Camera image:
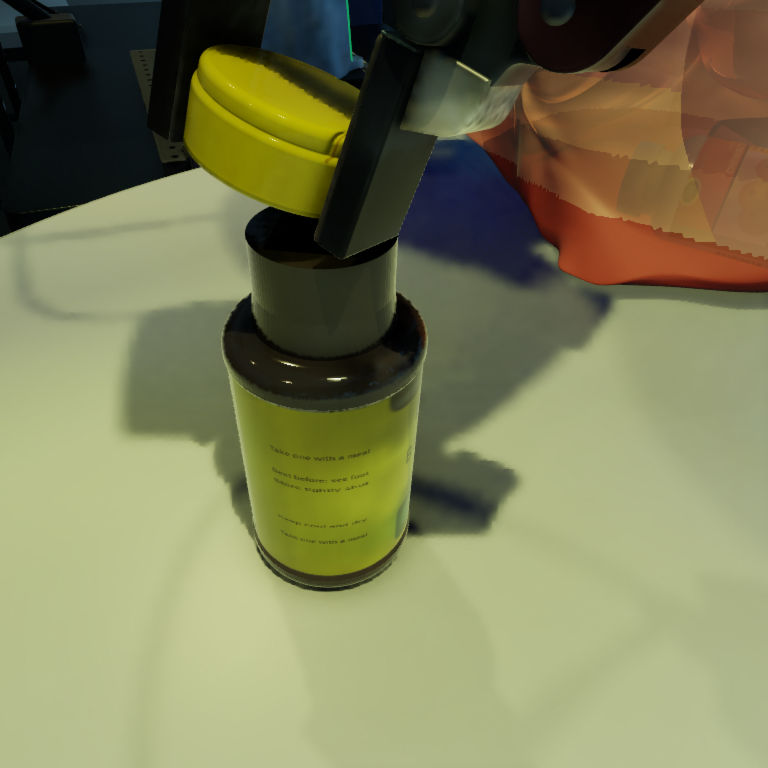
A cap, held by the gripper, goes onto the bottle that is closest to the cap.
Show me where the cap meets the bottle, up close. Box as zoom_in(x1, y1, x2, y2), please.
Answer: zoom_in(0, 0, 440, 440)
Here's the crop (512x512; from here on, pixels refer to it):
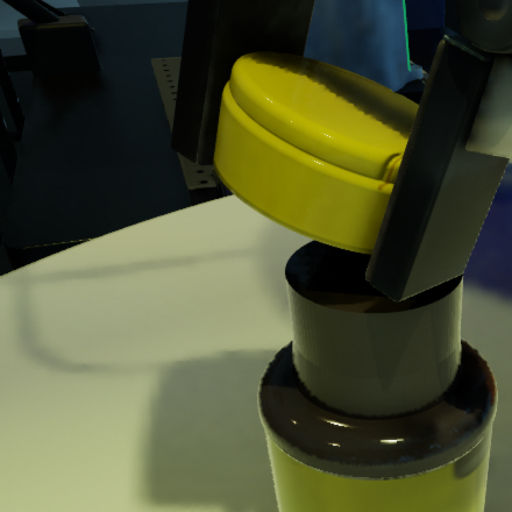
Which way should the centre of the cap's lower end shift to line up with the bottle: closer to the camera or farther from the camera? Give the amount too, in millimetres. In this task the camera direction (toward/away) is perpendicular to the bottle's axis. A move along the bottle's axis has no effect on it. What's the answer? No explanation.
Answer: 4 mm closer
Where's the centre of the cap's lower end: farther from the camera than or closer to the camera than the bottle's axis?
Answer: farther
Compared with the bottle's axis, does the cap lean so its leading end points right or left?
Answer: left
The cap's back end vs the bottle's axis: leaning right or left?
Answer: right
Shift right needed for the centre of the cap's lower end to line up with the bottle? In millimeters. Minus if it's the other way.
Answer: 7
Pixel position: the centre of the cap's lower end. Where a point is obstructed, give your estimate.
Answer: [330, 193]
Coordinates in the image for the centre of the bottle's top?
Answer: [375, 266]
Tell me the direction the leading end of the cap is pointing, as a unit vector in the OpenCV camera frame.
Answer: [-0.37, 0.72, 0.59]
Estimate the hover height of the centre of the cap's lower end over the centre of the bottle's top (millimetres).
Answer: 12
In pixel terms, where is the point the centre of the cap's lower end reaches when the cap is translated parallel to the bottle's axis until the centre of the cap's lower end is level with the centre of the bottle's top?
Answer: [335, 257]
